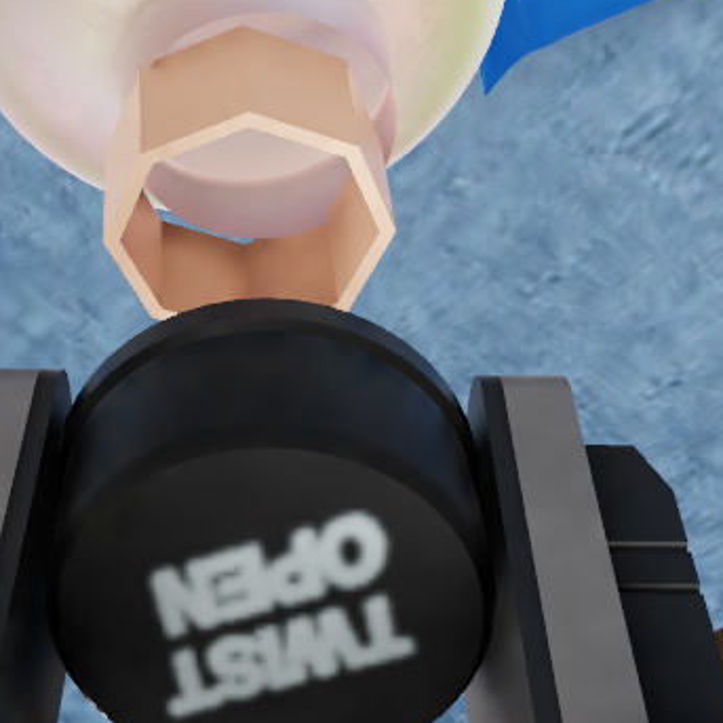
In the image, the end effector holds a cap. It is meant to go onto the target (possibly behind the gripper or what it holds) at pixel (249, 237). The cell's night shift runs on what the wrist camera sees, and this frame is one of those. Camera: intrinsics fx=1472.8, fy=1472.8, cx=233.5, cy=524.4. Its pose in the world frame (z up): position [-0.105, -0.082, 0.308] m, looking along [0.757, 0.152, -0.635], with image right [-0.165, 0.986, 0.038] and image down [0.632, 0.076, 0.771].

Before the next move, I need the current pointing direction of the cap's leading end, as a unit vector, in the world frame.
[0.25, 0.11, -0.96]

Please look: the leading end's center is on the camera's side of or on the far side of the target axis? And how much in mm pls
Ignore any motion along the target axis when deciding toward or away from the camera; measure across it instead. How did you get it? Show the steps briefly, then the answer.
Leading end at (266, 488), target at (249, 237)
Gap along the axis ≈ 33.7 mm
Pushed straight on, it lands at (247, 212)
Its miss has a component of 25.0 px towards the camera
Scale that way ≈ 8.49 px/mm
Offset = 25.0 / 8.49 = 2.9 mm
So: Camera's side, 2.9 mm

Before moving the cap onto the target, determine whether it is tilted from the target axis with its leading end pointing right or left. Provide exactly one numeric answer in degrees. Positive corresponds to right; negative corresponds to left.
3

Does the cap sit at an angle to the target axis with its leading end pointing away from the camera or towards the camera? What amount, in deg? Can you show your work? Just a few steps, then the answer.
Leading end at (266, 488)
10 mm back along its center line: (264, 564)
If it were straight, that would be at (273, 590)
The difference has a component of 22.4 px towards the camera
At about 8.31 px/mm, that's 22.4 / 8.31 = 2.7 mm
Its back end leans asin(2.7 / 10) = 16° that way, so its leading end points away from the camera
So: Away, 16°

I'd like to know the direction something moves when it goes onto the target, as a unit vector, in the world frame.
[0.00, 0.00, -1.00]

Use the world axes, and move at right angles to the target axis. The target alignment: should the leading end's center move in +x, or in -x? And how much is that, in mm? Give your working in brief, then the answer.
Move right ≈ 0.1 mm, along [-0.23, 0.97, 0.00]
Move away from the camera ≈ 2.9 mm, along [0.97, 0.23, 0.00]
x: 0.1 × -0.23 + 2.9 × 0.97 = 2.8 mm
So: +x, 2.8 mm

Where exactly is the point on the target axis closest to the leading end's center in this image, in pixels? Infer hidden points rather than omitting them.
(269, 512)
